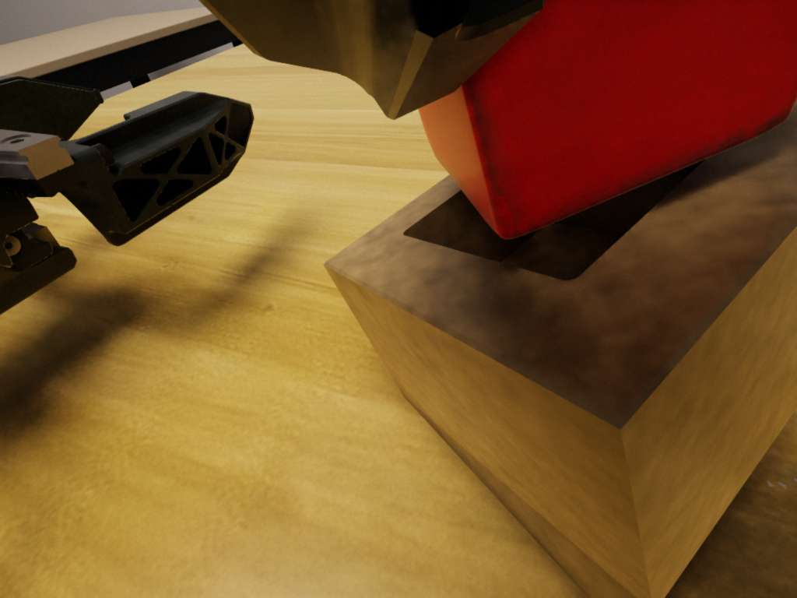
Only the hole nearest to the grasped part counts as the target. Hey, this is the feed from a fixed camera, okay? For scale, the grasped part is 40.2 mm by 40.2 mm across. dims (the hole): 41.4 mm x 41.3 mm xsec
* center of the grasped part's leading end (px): (569, 144)
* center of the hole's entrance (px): (544, 189)
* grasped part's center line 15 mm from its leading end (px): (559, 49)
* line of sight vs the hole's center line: 65°
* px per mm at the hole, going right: 5.9
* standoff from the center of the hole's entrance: 7 mm
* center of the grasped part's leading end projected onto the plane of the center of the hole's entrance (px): (575, 179)
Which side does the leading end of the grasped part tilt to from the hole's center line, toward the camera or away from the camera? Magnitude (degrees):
away, 5°
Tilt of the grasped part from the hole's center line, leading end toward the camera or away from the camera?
away
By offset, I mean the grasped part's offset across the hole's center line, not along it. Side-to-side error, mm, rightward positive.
5 mm
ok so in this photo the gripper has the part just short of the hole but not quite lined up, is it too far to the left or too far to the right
too far to the right
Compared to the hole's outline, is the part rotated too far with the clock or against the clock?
with
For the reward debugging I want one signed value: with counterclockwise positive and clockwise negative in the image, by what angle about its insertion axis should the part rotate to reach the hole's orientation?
26°
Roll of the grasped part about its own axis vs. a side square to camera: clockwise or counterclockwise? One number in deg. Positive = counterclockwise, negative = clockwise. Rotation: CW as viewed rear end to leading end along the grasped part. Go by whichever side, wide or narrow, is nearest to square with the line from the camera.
26
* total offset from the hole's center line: 5 mm
